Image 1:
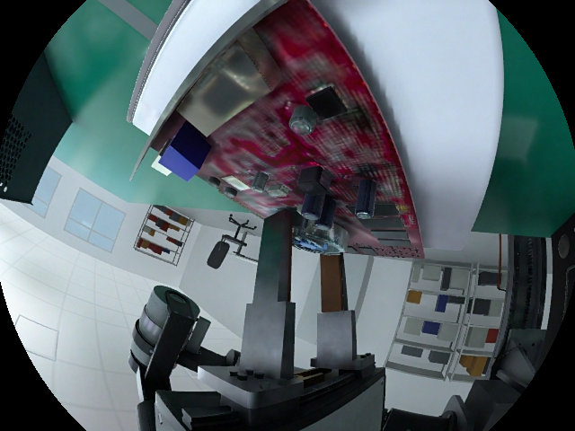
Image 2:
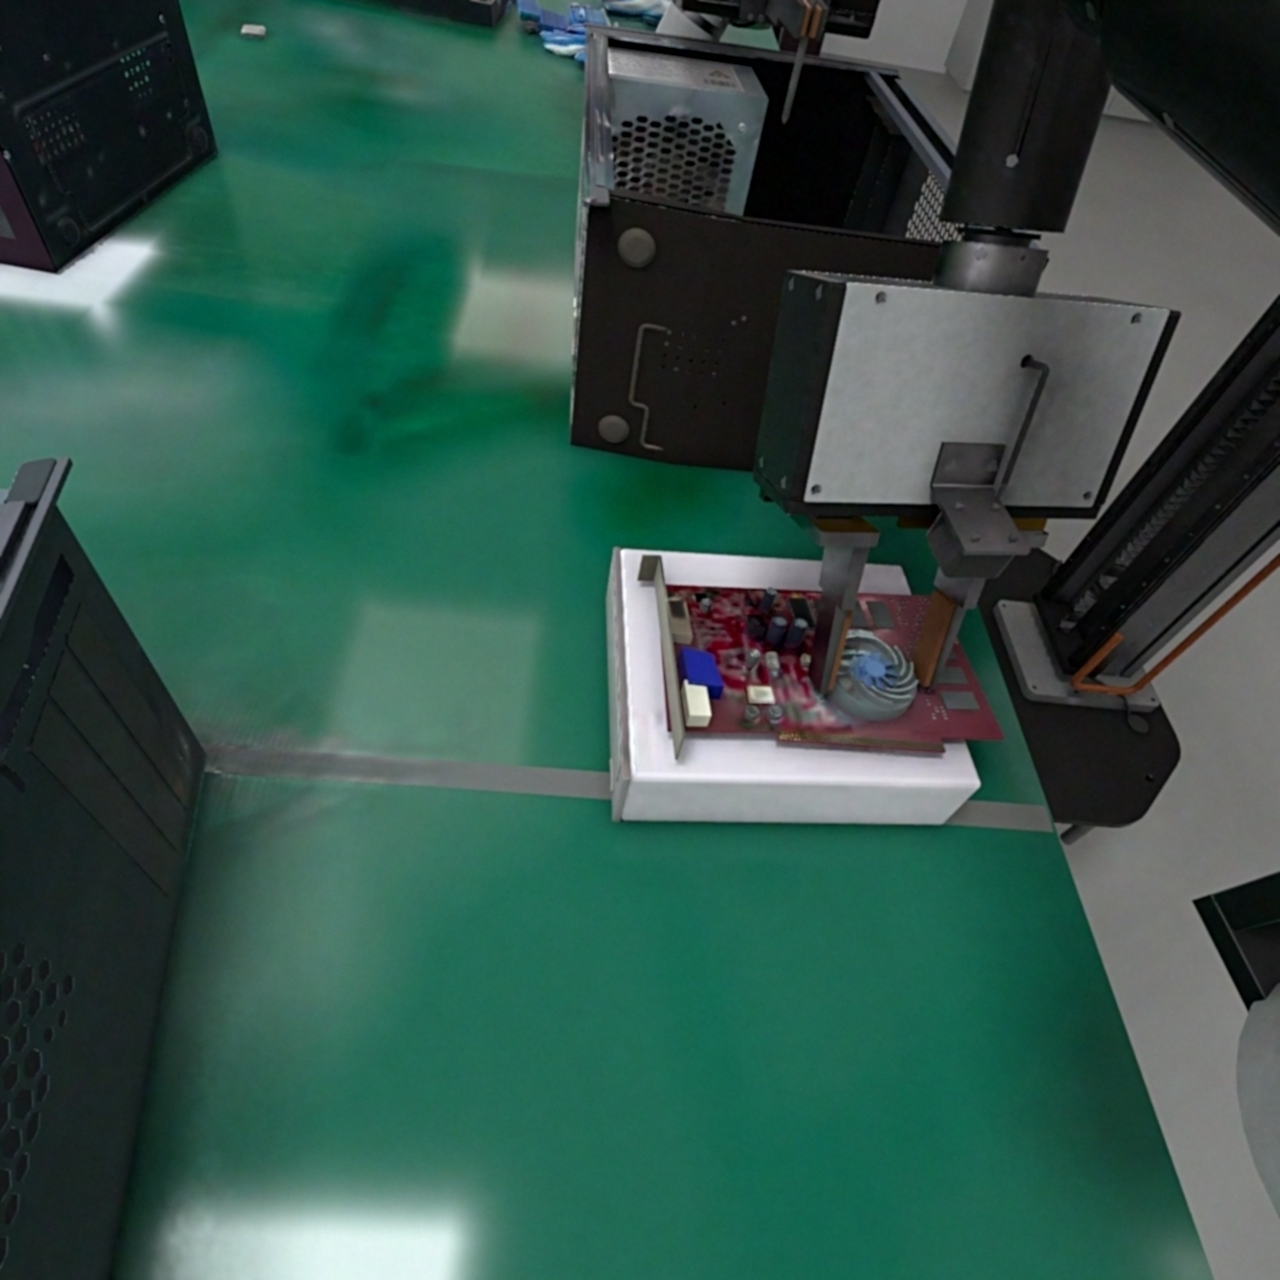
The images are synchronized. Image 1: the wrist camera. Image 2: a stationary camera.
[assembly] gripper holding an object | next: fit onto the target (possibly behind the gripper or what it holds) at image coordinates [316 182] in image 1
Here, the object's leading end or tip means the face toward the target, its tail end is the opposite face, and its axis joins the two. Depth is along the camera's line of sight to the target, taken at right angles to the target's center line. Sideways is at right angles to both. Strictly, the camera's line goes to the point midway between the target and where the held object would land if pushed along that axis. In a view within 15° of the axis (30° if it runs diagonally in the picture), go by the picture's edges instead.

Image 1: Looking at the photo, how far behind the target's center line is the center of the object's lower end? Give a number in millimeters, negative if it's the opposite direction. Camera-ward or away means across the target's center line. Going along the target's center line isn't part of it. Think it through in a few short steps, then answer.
Image 1: leading end at (312, 208), target at (316, 182)
Image 2: leading end at (815, 663), target at (782, 655)
Let g be the gap along the axis, d the offset away from image 1's camera, and s the offset to the right in image 1
s ≈ 2.0 mm
In image 1 it looks 13.3 mm out along the axis: 0.88 g + 0.48 d - 0.01 s = 13.3
In image 2 it looks 16.9 mm across the axis (right is positive): 0.98 d + 0.18 s = 16.9
Solving: g = 5.9 mm, d = 16.9 mm
Final answer: +16.9
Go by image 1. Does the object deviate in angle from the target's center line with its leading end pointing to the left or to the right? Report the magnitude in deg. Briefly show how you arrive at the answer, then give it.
Leading end at (312, 208)
10 mm back along its center line: (307, 226)
If it were straight, that would be at (307, 226)
The difference has a component of 0.8 px to the right
At about 2.0 px/mm, that's 0.8 / 2.0 = 0.4 mm
Its tail end leans asin(0.4 / 10) = 2° that way, so its leading end points to the left
Final answer: 2 degrees left
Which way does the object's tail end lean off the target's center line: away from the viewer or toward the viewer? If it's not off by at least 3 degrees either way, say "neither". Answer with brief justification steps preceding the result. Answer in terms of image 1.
If it were straight, the object would be seen about 69° from end-on
It's seen about 68° from end-on
Its tail end leans 69 - 68 = 1° toward the viewer, so its leading end points away from the viewer
Final answer: neither
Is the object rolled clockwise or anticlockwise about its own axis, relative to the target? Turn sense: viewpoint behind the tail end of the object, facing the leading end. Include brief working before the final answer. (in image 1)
Across its leading end, its midline runs from (248, 212) to (427, 202)
Matched to the target, that would run from (245, 210) to (427, 206)
So it's rolled about 3° anticlockwise
Final answer: Anticlockwise
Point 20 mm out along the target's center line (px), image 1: (303, 223)
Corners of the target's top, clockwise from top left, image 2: (613, 545), (901, 564), (982, 785), (622, 777)
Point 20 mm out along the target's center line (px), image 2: (793, 630)
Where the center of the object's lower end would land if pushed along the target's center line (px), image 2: (812, 670)
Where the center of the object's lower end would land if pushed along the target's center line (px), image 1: (315, 198)
